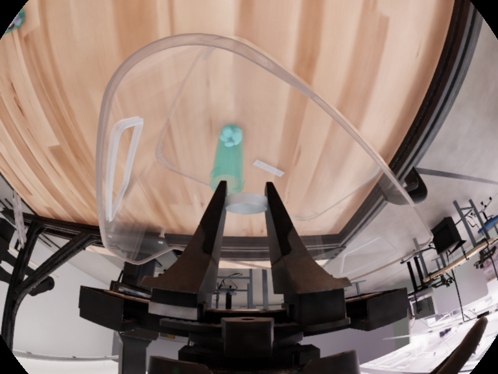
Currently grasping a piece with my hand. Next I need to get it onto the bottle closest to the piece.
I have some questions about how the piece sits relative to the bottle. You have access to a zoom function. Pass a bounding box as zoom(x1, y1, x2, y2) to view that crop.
zoom(180, 140, 290, 250)
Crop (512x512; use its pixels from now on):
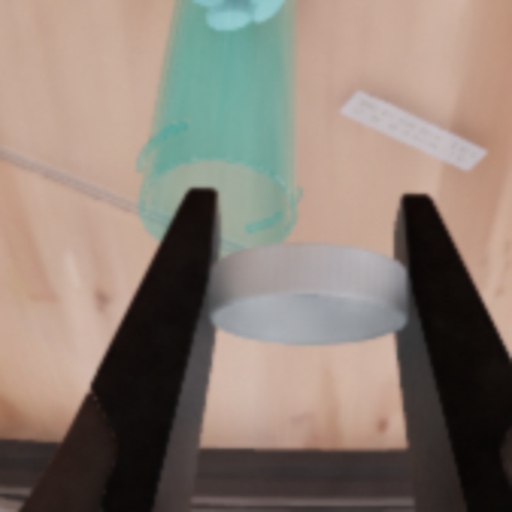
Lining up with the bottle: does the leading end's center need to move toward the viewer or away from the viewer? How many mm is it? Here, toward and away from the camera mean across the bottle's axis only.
away, 1.0 mm
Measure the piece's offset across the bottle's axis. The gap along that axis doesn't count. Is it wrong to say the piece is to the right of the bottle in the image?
No
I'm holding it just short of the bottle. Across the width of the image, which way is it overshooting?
To the right.
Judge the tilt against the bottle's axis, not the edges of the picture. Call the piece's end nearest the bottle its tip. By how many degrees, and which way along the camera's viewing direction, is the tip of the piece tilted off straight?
19° toward the camera
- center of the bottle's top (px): [217, 213]
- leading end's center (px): [308, 275]
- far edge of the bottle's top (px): [218, 262]
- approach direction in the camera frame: [-0.01, -0.76, 0.65]
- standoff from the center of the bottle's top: 11.1 mm
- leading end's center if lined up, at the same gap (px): [212, 276]
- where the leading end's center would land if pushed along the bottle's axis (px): [308, 212]
